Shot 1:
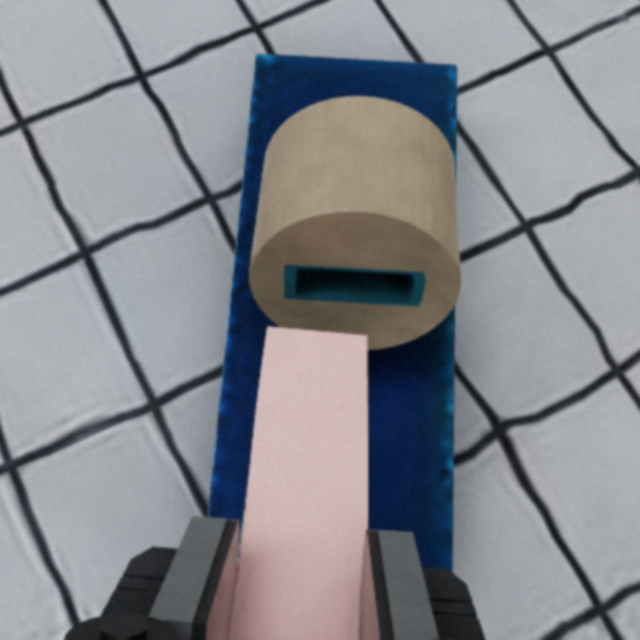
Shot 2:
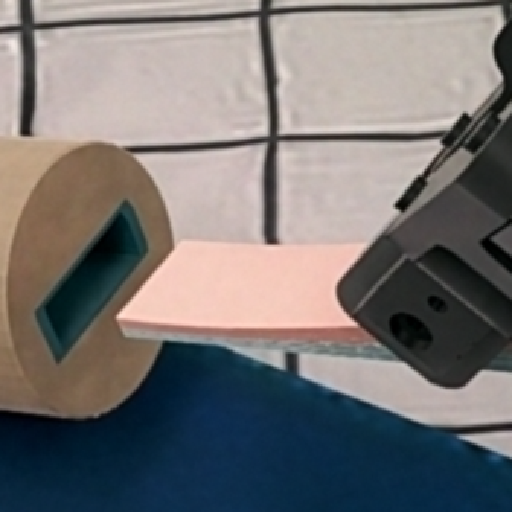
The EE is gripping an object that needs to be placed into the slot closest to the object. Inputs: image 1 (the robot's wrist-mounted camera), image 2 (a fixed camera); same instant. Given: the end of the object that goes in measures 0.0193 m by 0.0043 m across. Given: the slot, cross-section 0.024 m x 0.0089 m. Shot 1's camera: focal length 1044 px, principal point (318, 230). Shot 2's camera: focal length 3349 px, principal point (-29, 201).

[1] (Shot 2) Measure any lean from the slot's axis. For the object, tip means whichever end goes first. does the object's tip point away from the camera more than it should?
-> yes
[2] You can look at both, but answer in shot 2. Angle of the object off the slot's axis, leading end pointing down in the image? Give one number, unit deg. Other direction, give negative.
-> 3
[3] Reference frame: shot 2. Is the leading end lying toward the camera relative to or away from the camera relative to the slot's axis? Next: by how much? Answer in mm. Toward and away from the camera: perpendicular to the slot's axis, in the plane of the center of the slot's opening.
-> Toward, 8.7 mm
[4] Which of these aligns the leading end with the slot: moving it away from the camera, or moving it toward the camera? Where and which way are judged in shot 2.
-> Away
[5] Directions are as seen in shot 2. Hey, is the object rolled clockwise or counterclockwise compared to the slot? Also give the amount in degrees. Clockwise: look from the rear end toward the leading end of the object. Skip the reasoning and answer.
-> Clockwise, 1 degree
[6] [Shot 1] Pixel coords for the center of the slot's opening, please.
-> (354, 285)
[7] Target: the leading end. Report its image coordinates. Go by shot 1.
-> (317, 336)
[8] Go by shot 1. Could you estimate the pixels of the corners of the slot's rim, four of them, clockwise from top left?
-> (295, 267), (414, 274), (411, 303), (295, 296)
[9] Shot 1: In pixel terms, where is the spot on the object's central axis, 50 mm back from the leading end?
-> (298, 580)
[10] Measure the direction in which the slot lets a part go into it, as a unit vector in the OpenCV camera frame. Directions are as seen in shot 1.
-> [0.06, -0.71, 0.70]
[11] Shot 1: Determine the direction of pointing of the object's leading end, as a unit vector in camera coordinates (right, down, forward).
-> [0.05, -0.66, 0.75]
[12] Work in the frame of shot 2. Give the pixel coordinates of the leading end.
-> (153, 287)
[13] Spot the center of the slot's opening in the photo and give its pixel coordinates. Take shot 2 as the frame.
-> (93, 280)
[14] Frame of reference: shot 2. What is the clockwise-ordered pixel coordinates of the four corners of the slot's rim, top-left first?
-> (122, 209), (142, 253), (63, 351), (42, 307)
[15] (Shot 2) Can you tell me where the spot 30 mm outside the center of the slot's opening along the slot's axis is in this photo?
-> (251, 294)
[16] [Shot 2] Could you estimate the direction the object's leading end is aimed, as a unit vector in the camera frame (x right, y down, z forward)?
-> [-0.74, 0.00, 0.68]
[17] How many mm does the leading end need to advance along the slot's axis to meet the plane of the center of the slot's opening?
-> 18.1 mm
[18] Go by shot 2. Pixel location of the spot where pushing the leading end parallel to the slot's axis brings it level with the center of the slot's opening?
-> (58, 279)
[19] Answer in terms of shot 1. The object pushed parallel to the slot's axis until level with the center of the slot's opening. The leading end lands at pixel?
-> (322, 265)
